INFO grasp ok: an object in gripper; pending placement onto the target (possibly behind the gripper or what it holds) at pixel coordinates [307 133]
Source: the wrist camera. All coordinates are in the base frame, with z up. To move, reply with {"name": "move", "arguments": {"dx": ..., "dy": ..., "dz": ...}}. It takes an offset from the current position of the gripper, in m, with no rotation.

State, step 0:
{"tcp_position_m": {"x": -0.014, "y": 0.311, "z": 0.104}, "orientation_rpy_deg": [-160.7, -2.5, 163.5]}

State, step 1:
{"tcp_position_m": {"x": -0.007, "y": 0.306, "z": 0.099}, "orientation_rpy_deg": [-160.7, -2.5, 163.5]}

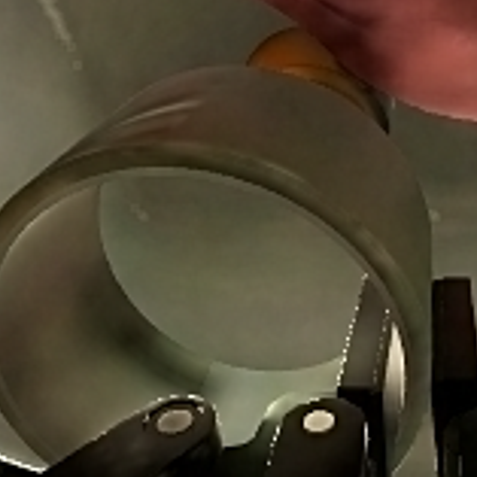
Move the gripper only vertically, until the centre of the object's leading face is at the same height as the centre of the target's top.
{"name": "move", "arguments": {"dx": 0.000, "dy": 0.000, "dz": -0.047}}
